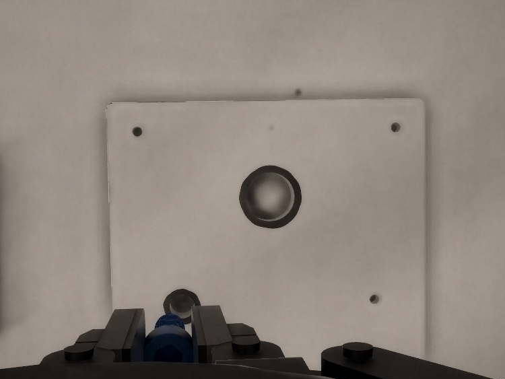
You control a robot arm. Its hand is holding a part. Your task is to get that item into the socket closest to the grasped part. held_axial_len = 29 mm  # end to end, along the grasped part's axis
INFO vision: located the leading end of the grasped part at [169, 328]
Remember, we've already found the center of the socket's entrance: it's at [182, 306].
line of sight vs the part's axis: 15 deg
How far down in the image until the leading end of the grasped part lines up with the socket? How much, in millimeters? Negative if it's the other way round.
5.1
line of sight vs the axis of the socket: 12 deg
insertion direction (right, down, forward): [-0.06, -0.06, 1.00]
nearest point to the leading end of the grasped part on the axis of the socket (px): [181, 346]
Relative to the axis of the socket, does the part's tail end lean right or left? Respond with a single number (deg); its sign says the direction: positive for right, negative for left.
1
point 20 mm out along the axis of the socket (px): [181, 320]
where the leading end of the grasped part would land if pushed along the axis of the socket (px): [173, 292]
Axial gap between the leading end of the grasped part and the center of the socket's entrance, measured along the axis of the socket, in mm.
Hard to tell when looking along the axis: probably 34 to 57 mm. A look from the side would settle it.
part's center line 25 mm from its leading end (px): [168, 356]
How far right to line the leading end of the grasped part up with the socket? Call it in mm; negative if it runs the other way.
3.0
